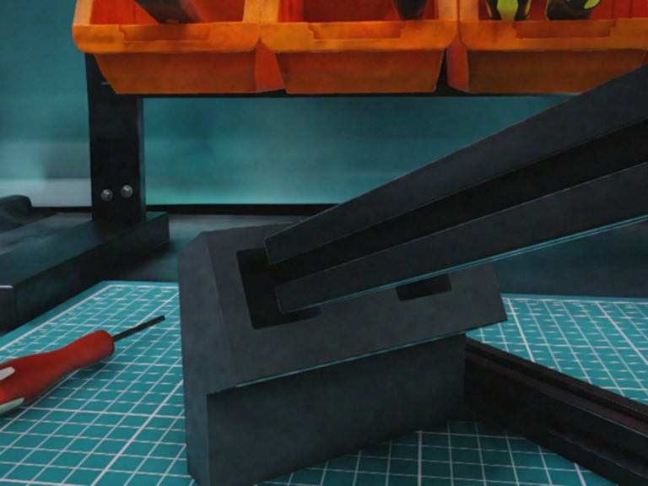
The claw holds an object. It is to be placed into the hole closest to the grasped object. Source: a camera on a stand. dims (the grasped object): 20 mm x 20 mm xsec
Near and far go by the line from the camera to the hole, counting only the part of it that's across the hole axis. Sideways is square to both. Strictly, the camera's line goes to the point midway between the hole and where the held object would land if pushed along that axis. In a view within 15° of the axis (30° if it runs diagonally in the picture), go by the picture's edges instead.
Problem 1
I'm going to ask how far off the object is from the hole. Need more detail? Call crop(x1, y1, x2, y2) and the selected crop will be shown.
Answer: crop(150, 10, 550, 410)
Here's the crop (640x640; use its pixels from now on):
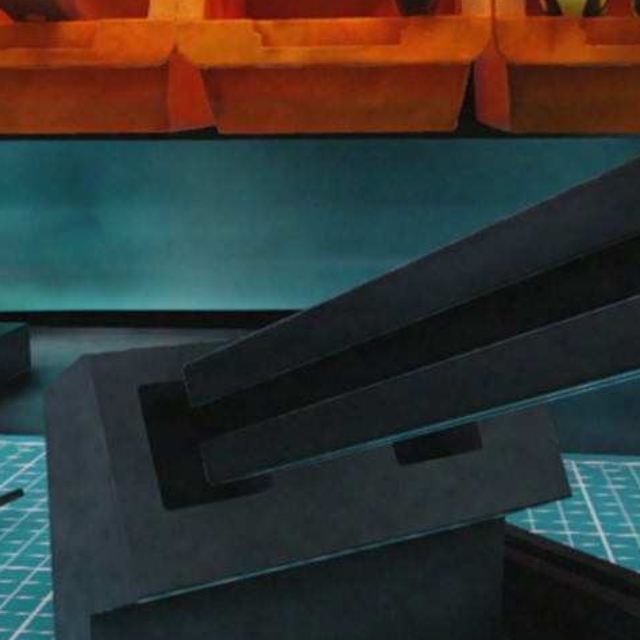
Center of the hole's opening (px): (207, 438)
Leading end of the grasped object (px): (246, 415)
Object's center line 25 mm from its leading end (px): (337, 383)
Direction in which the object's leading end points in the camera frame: [-0.56, 0.22, 0.80]
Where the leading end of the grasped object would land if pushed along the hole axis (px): (206, 437)
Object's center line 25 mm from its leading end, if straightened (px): (325, 372)
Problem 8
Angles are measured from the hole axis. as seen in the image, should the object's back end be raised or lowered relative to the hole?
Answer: it should be raised.
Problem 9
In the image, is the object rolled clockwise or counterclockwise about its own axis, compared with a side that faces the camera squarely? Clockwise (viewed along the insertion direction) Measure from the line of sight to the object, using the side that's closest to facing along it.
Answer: Clockwise
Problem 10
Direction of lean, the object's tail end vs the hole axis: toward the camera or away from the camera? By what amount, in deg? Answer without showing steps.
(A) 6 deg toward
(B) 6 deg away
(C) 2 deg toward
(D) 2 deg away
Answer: D
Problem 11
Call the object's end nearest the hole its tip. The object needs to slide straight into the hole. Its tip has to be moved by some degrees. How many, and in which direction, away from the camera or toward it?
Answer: 2 degrees, away from the camera.
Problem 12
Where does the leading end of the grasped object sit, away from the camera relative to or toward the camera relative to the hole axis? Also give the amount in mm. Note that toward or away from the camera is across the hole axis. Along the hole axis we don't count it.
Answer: 0 mm
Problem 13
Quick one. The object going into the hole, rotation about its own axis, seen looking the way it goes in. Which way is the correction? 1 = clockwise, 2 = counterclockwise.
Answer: 1
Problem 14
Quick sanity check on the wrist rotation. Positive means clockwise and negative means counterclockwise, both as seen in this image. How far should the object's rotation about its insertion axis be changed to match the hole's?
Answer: 2°
